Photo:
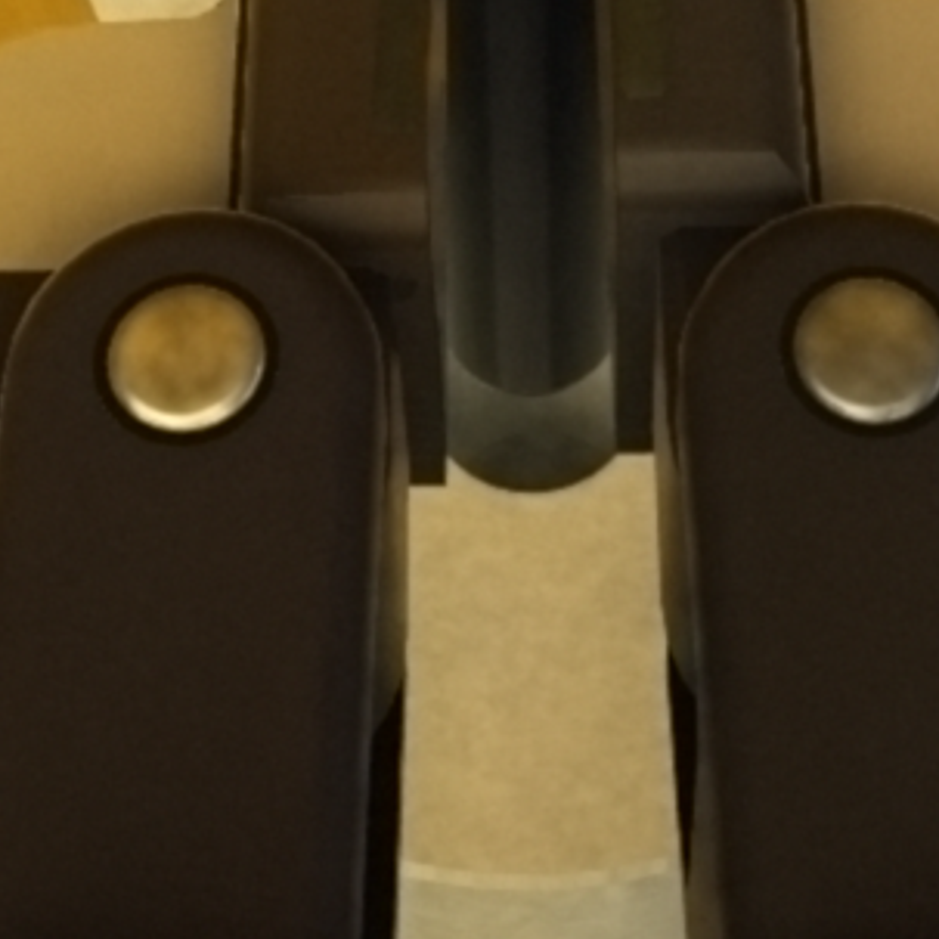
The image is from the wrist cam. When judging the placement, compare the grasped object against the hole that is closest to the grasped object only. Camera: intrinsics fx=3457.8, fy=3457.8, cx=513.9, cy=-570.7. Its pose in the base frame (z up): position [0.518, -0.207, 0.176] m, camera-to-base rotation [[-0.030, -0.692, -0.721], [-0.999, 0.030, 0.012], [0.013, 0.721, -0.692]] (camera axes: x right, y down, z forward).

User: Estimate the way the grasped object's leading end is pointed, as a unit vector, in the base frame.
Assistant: [-1.00, 0.01, 0.00]
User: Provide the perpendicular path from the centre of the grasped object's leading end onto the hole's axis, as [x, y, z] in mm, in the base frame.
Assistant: [0.0, 0.3, -8.6]
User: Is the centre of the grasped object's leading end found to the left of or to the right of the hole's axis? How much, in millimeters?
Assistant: 0.1 mm right
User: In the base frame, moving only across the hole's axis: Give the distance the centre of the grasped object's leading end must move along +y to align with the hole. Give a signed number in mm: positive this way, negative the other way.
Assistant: 0.3
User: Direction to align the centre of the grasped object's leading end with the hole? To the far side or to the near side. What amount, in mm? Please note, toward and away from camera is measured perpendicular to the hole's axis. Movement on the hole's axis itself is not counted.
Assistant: 8.6 mm to the far side
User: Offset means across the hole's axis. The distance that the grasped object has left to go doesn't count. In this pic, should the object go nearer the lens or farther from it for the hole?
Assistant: Farther
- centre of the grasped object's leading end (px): (530, 333)
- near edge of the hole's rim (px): (538, 493)
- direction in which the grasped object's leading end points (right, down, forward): [0.02, 0.69, 0.72]
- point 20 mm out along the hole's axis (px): (523, 219)
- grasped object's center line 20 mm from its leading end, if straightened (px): (520, 132)
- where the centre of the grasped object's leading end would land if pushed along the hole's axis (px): (541, 526)
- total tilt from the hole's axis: 1°
